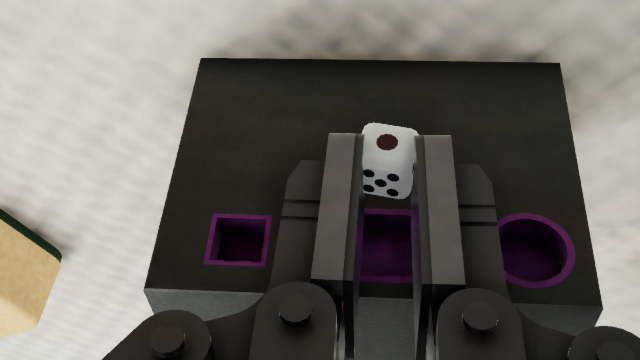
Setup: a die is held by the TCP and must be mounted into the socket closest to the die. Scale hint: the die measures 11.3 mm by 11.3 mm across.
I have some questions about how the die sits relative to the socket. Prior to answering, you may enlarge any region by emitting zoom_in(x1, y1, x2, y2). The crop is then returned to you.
zoom_in(240, 120, 430, 310)
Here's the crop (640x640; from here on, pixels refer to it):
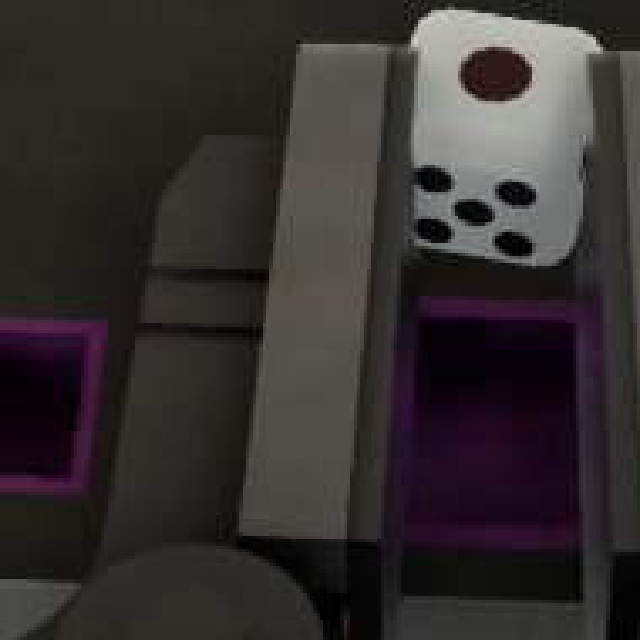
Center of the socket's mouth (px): (476, 418)
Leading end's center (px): (492, 197)
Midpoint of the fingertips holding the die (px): (499, 248)
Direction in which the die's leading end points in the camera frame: [0.05, 0.61, 0.79]
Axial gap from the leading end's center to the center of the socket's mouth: 15.6 mm
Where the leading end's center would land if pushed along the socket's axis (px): (487, 348)
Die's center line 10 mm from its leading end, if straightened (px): (496, 87)
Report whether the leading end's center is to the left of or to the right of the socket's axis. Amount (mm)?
Right, 0.5 mm
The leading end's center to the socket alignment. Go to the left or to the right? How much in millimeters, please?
Left, 0.5 mm
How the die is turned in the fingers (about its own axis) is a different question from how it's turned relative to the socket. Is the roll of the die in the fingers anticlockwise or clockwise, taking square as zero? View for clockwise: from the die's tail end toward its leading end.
Clockwise
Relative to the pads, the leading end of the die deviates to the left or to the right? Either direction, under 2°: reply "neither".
neither
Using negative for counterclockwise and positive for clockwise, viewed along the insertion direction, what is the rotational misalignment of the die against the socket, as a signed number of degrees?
+11°
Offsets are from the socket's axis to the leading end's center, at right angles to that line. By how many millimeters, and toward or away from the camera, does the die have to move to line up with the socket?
5.4 mm toward the camera.
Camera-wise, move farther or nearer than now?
Nearer
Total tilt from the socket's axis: 1°
